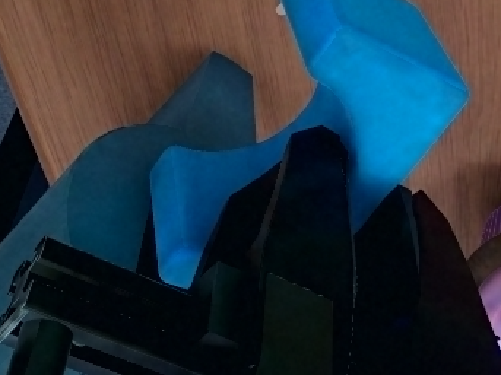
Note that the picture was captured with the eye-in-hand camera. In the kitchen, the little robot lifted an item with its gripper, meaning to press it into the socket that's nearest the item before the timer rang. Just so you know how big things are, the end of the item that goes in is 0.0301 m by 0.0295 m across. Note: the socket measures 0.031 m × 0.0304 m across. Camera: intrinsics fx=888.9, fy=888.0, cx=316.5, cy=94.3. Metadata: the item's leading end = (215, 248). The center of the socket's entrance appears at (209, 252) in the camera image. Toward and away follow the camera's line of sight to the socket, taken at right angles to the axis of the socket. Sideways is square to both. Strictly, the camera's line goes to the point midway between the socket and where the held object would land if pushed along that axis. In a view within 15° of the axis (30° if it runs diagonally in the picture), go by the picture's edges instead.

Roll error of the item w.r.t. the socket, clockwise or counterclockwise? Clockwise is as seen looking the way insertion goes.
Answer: counterclockwise

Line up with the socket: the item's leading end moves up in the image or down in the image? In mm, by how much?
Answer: up, 0.2 mm

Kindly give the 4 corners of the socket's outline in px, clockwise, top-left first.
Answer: (158, 165), (271, 229), (265, 344), (134, 280)

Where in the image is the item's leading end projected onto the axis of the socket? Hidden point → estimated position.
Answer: (227, 236)

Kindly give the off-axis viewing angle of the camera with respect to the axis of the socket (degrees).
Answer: 49.6°

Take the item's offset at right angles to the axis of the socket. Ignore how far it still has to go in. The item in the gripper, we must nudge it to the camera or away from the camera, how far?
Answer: Away from the camera, 5.3 mm.

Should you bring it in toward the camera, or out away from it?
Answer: Out away from it

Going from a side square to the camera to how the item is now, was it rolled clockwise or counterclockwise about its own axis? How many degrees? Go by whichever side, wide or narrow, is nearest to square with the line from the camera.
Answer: counterclockwise, 31.4°

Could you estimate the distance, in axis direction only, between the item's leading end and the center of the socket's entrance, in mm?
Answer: 6.1 mm

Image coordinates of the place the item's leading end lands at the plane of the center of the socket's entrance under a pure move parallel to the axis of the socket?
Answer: (197, 264)

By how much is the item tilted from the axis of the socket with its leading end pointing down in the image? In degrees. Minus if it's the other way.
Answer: +8.5

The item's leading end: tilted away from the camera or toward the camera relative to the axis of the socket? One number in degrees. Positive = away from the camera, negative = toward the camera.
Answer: -6.6

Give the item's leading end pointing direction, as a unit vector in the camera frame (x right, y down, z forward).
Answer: [-0.57, 0.74, 0.36]

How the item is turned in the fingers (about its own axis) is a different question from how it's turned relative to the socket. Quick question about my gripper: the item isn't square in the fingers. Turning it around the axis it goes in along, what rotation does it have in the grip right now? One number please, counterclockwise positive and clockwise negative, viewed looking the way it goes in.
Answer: 6.6°

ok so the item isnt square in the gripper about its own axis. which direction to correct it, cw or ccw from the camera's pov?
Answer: cw
